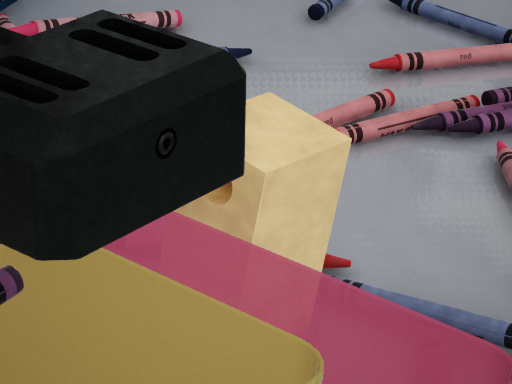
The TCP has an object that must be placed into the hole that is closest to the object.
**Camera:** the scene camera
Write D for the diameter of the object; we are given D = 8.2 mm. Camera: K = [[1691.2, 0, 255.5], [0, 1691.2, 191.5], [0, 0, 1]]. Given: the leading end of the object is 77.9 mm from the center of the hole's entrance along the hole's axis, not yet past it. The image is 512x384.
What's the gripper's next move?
Swing the object's rear end 9° toward the top of the picture and 3° nearer to the camera, pivoting on its leading end. Shift the object 3.7 mm toward the top of the picture and 2.1 mm nearer to the camera. Then push it straight in.

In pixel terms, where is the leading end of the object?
(14, 277)

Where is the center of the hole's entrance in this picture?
(215, 182)

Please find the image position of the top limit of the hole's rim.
(206, 161)

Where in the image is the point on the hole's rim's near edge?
(230, 176)

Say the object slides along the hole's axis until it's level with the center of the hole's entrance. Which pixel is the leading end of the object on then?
(215, 196)
